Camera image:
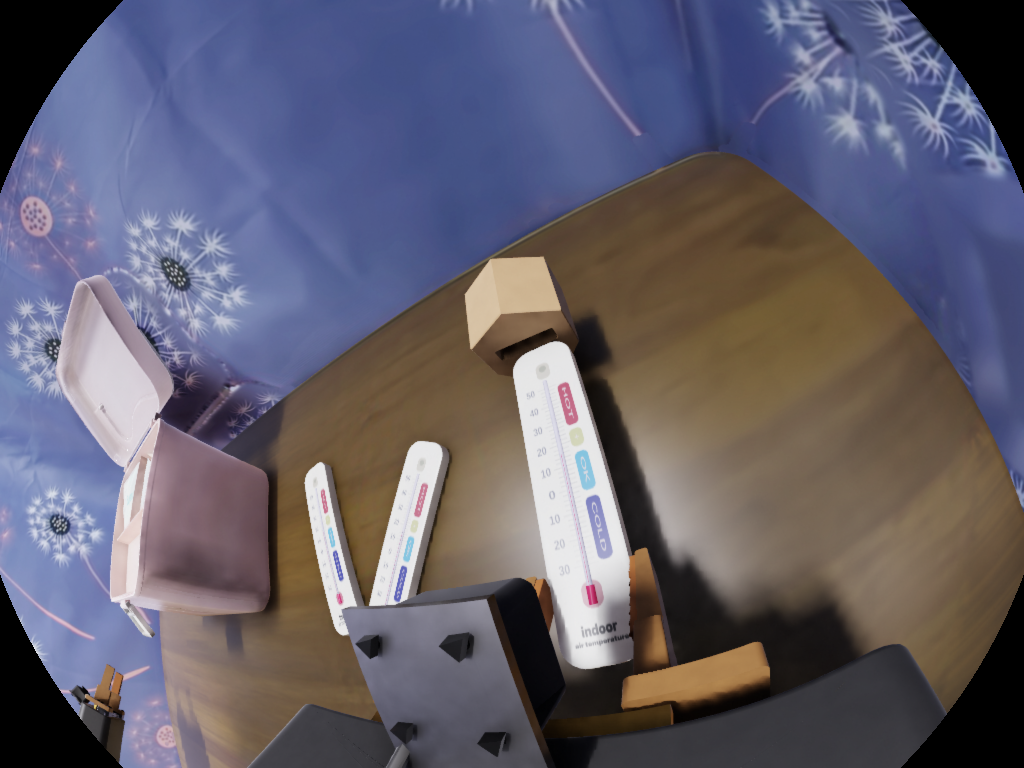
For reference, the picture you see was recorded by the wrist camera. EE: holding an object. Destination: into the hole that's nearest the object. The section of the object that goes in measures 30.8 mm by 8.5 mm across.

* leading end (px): [540, 352]
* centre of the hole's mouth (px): [526, 345]
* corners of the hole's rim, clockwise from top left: [494, 352], [552, 327], [558, 337], [502, 361]
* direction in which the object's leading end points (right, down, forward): [-0.13, -0.76, 0.63]
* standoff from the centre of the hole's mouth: 3 mm
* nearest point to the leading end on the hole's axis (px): [527, 349]
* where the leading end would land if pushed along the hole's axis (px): [539, 347]

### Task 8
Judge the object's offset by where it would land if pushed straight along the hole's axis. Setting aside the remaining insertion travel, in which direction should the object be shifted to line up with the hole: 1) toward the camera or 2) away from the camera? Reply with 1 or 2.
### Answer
1

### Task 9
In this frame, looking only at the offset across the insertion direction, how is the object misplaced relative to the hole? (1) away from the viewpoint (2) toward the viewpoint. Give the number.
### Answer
1

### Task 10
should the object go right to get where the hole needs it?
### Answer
no

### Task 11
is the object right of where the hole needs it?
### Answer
yes

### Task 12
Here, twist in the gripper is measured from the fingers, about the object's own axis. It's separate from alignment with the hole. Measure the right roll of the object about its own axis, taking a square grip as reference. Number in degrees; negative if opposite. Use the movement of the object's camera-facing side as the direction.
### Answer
0

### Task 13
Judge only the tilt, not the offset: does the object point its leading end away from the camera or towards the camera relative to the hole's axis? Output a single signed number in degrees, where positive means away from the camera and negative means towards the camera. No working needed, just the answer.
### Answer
7

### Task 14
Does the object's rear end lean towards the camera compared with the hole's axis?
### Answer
yes
